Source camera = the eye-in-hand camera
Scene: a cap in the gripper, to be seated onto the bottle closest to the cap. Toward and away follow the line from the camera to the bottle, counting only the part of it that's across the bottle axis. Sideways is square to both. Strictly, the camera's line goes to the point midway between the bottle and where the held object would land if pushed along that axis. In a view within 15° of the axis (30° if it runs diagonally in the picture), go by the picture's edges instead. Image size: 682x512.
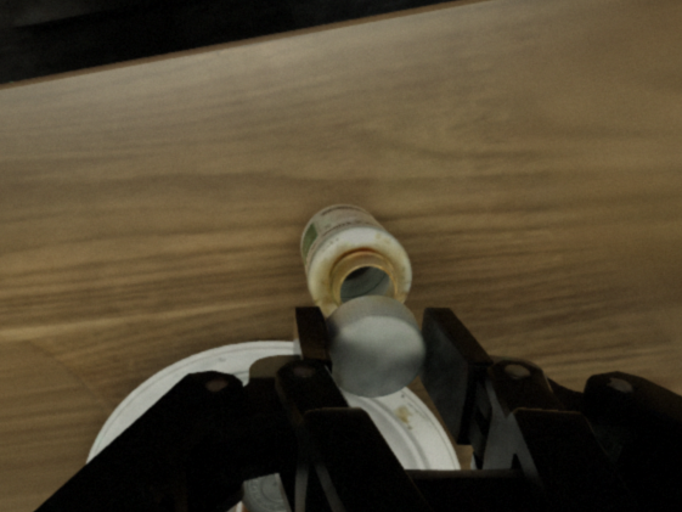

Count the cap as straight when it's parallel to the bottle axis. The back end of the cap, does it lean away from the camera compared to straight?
Yes
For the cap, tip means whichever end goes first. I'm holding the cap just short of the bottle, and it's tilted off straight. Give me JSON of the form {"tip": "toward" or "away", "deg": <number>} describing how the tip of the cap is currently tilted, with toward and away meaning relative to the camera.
{"tip": "toward", "deg": 11}
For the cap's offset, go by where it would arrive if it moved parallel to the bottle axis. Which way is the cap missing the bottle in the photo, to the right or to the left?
It's missing it to the left.
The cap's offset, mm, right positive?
-5.9 mm
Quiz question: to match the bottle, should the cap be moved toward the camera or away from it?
Away from it
